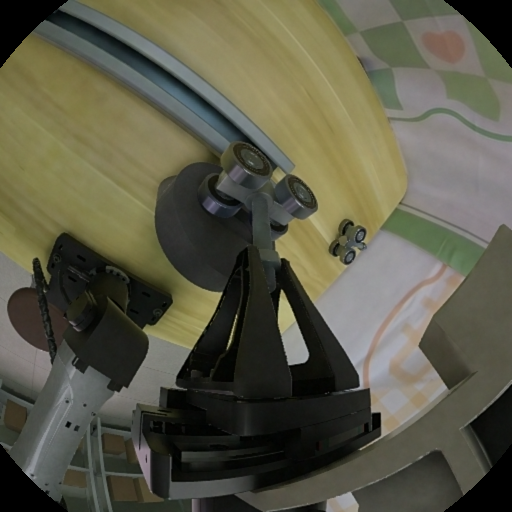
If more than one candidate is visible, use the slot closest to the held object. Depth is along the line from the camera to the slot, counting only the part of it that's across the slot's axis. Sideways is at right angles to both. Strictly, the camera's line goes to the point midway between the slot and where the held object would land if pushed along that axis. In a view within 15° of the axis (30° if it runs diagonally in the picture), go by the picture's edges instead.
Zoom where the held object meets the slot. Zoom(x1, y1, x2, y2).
zoom(110, 60, 320, 270)
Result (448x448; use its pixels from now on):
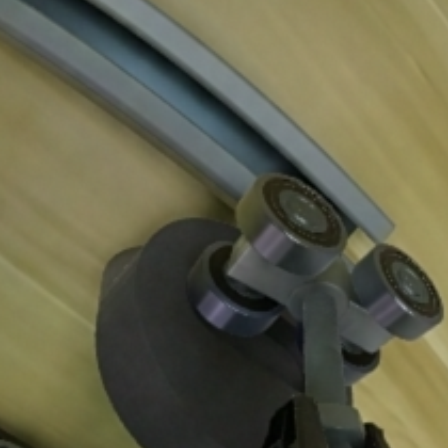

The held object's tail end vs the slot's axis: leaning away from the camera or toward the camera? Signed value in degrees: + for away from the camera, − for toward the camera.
-7

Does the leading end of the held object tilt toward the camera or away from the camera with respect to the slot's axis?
Away

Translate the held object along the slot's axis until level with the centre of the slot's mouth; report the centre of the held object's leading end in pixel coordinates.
x=247, y=347

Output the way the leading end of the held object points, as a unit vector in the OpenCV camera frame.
[-0.59, 0.42, 0.69]

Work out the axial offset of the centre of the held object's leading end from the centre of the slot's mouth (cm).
2.00

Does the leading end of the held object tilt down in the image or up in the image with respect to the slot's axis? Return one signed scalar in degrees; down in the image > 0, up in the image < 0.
8

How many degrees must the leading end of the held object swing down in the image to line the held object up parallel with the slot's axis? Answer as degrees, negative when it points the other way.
-8

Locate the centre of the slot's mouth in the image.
x=262, y=332

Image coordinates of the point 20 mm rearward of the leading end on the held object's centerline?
x=313, y=293

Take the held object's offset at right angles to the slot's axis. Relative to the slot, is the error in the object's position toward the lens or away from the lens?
Toward the lens

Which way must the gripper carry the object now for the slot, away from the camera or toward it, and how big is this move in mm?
Away from the camera, 15.1 mm.

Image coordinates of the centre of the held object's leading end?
x=282, y=324

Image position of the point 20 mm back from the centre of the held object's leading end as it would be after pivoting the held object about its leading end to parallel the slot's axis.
x=321, y=297
